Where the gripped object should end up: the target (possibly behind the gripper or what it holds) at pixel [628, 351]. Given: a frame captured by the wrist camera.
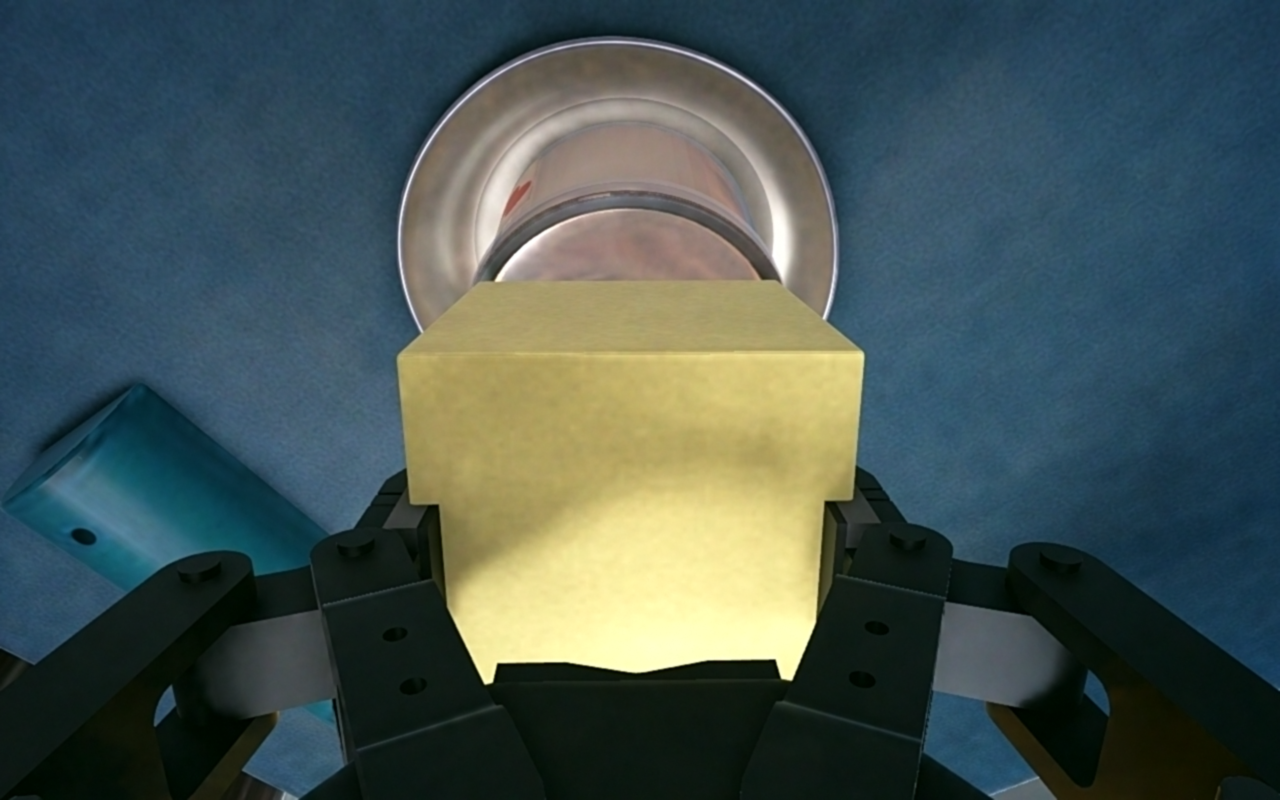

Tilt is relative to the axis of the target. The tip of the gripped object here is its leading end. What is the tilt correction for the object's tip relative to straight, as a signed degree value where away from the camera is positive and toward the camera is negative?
-18°
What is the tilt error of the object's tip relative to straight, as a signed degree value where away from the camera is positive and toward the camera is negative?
+18°
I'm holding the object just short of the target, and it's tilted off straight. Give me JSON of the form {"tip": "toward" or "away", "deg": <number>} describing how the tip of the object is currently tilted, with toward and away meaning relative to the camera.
{"tip": "away", "deg": 18}
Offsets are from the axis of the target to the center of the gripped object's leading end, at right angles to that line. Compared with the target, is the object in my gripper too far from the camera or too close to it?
It's too far from the camera.
